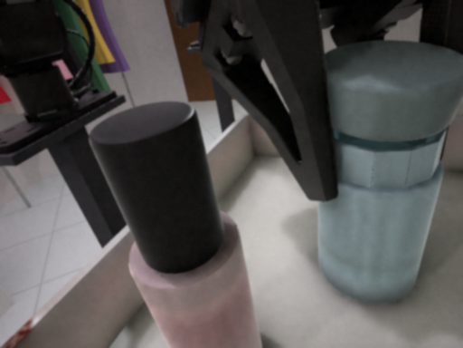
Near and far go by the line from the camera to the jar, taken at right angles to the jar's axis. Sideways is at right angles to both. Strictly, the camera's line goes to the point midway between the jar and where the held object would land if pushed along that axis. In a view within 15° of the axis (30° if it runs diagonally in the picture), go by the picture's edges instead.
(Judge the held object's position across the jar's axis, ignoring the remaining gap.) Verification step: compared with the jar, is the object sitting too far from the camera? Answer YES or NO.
YES

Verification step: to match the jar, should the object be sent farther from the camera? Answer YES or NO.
NO

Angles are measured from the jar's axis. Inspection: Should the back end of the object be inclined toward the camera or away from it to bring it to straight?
The back end should be inclined 6° away from the camera.

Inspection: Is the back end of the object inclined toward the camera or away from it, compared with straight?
The back end is inclined 6° toward the camera.

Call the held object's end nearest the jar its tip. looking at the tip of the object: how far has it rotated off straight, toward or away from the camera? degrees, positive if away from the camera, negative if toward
+6°

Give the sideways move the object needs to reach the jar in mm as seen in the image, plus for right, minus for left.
+1.3 mm

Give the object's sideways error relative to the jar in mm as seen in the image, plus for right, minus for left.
-1.3 mm

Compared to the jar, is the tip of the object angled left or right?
Left.

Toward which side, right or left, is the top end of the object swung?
right

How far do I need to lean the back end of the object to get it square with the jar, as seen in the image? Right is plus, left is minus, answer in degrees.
-6°
